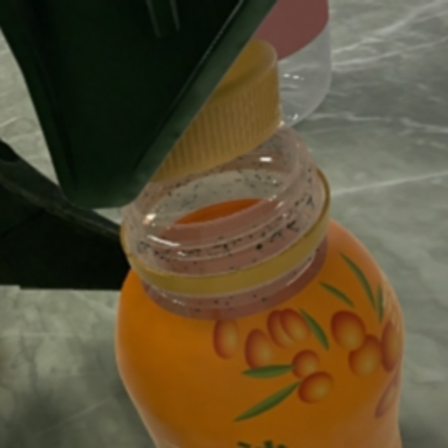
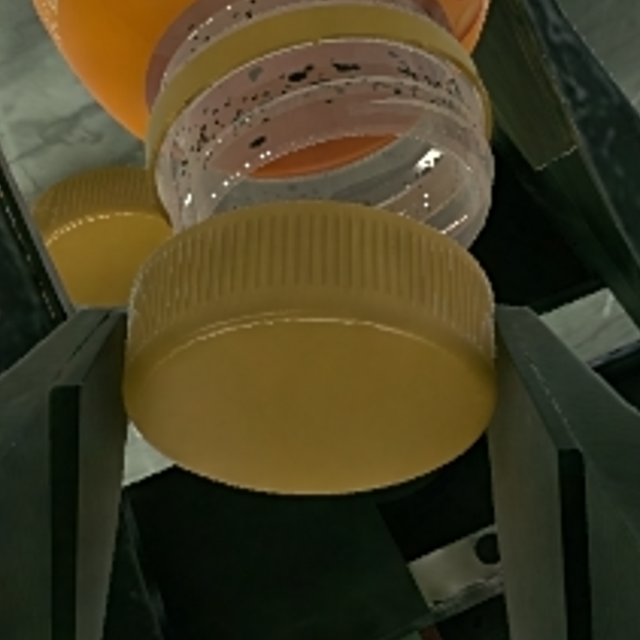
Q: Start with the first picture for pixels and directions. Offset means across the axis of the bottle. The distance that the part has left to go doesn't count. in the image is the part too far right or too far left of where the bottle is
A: too far left
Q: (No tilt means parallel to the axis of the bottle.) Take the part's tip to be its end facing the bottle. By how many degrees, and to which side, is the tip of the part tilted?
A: 5° to the left
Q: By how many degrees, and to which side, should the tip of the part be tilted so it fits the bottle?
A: 5° to the right
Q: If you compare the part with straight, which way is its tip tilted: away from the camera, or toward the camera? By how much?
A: Toward the camera, 11 degrees
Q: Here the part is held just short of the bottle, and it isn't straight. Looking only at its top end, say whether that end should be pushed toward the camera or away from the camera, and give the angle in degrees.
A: Toward the camera, 11°
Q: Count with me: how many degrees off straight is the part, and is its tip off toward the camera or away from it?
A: 11 degrees, toward the camera.
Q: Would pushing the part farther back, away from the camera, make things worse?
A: Yes
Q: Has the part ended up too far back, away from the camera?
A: Yes
